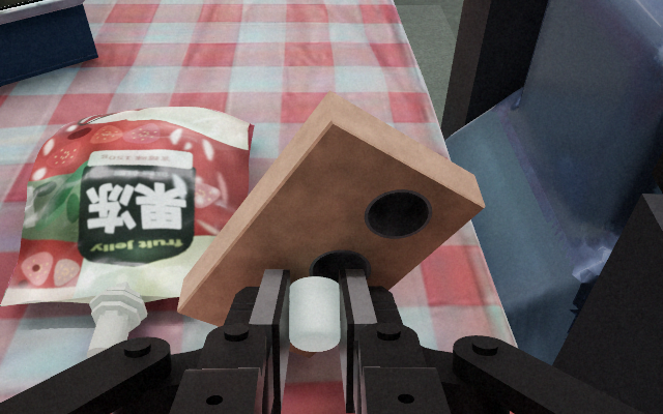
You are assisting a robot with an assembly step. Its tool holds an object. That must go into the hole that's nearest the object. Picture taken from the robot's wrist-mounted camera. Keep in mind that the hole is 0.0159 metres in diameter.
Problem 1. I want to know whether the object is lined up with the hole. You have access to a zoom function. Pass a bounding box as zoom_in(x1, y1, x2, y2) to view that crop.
zoom_in(250, 220, 430, 400)
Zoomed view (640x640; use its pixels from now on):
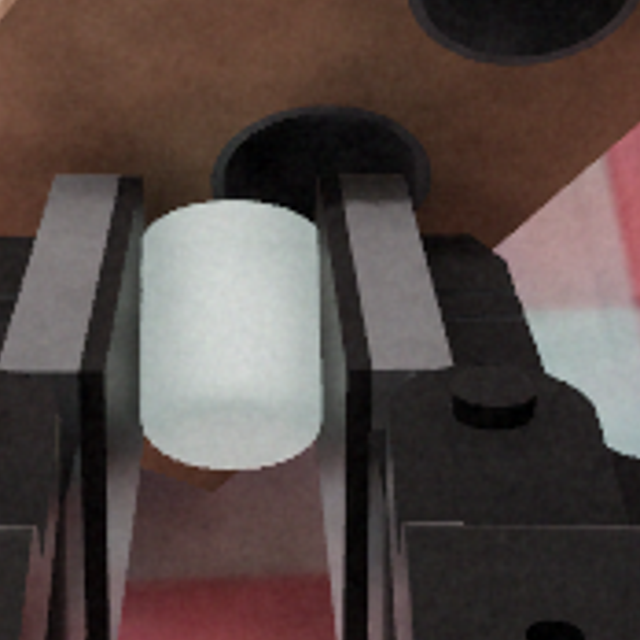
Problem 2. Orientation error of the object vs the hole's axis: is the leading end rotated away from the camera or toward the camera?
toward
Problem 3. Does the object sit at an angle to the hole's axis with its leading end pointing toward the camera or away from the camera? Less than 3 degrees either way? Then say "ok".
toward
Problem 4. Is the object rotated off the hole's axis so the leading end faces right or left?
right
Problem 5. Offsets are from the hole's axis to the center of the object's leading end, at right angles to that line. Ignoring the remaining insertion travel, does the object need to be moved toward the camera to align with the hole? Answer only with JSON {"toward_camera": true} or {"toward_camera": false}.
{"toward_camera": true}
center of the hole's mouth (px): x=321, y=181
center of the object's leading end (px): x=233, y=246
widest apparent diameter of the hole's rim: 197 px
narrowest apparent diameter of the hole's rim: 129 px
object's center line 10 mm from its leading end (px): x=232, y=362
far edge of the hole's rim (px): x=322, y=244
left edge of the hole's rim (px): x=222, y=184
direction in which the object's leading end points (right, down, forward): [-0.01, -0.79, 0.61]
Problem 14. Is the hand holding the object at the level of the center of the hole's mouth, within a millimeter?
no
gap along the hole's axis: 5.1 mm
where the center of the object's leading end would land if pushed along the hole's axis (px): x=232, y=196
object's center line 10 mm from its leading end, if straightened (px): x=235, y=350
